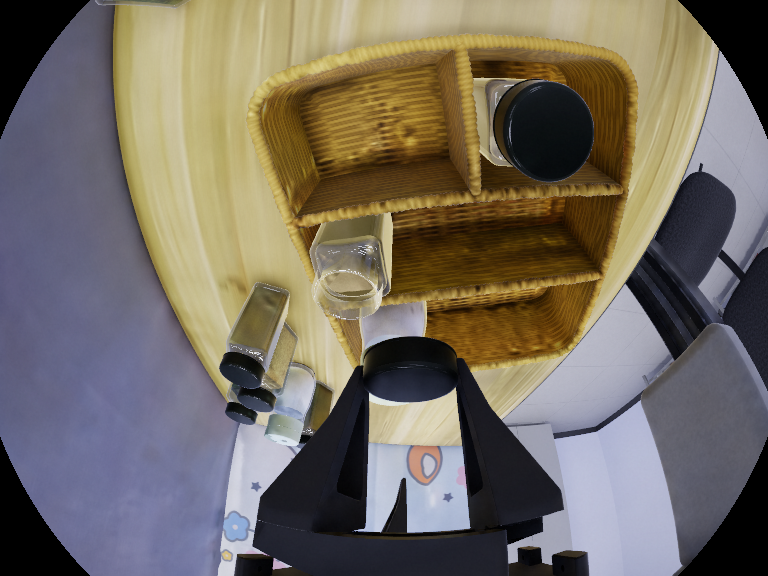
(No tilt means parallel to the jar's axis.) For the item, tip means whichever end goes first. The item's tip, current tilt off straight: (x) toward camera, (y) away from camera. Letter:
x

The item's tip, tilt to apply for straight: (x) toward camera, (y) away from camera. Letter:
y

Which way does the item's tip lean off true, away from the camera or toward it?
Toward

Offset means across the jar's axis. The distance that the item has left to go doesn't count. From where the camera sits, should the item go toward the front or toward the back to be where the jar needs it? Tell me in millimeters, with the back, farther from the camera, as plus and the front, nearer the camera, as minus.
-7.0 mm

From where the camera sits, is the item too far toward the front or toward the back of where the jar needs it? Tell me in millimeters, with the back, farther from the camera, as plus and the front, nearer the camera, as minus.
+7.0 mm

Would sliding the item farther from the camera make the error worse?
Yes

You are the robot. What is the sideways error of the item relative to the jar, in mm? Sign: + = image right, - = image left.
+33.9 mm
